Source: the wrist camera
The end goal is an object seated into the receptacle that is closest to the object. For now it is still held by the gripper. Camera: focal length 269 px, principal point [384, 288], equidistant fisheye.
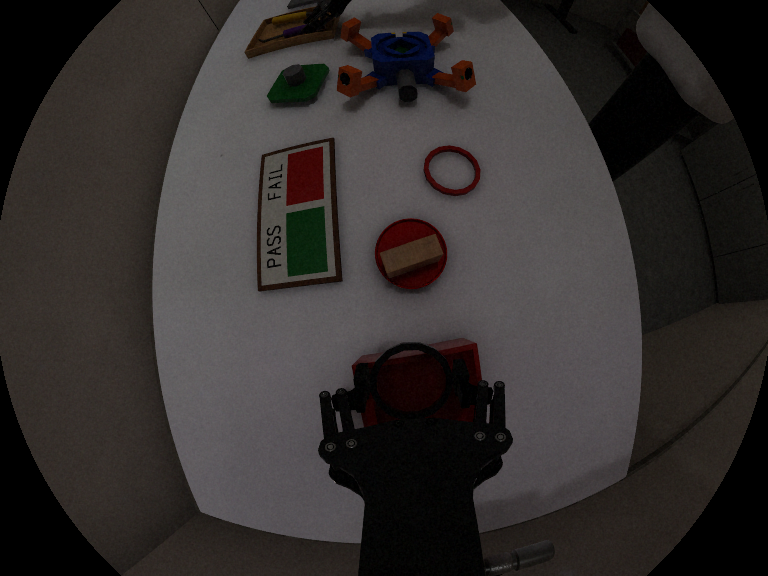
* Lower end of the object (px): [411, 381]
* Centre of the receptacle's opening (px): [424, 414]
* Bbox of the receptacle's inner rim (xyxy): [356, 348, 484, 468]
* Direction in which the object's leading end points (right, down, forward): [0.07, 0.02, 1.00]
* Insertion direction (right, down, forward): [0.07, 0.09, 0.99]
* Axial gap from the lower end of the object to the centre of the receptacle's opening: 5.7 mm
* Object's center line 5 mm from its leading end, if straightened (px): [411, 383]
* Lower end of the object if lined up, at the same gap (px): [424, 417]
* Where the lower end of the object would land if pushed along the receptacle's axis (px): [410, 379]
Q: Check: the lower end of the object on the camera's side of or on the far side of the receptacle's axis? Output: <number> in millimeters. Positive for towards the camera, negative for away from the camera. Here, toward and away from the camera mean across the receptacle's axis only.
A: 29.0
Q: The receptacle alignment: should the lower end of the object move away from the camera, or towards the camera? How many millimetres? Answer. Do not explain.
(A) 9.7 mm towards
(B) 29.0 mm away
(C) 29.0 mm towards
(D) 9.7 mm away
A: B
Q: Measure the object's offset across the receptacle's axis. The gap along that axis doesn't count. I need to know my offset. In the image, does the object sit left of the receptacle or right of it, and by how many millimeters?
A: Left of it, 5.5 mm
